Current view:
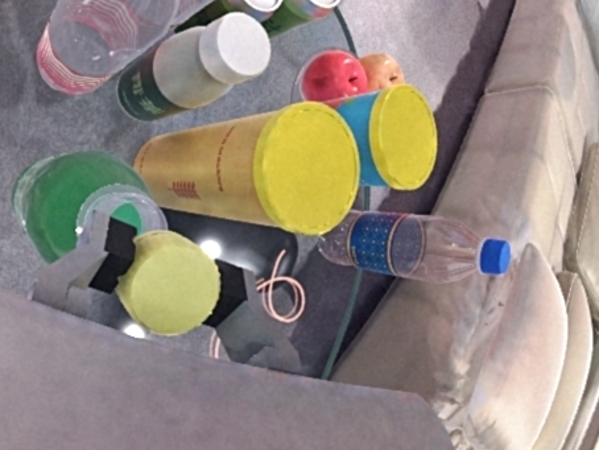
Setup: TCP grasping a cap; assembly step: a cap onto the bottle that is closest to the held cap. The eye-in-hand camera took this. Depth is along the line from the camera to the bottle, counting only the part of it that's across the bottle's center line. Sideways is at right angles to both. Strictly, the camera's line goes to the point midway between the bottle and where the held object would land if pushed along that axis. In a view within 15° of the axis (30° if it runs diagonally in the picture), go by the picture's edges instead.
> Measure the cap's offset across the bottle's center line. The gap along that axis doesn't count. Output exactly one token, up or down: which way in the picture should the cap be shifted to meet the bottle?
up

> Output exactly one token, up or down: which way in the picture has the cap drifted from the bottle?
down

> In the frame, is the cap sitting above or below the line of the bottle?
Below

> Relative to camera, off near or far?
Far

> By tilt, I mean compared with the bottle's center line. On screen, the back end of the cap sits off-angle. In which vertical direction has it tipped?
Down

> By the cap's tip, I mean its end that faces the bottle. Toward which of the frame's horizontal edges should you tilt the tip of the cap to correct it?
Toward the bottom edge

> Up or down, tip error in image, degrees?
Up 5°

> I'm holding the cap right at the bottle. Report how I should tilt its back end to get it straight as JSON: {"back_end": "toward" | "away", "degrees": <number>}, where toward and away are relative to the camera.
{"back_end": "away", "degrees": 6}

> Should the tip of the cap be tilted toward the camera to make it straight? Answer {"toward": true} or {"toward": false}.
{"toward": true}

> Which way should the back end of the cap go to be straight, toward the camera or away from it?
Away from the camera, by 6°.
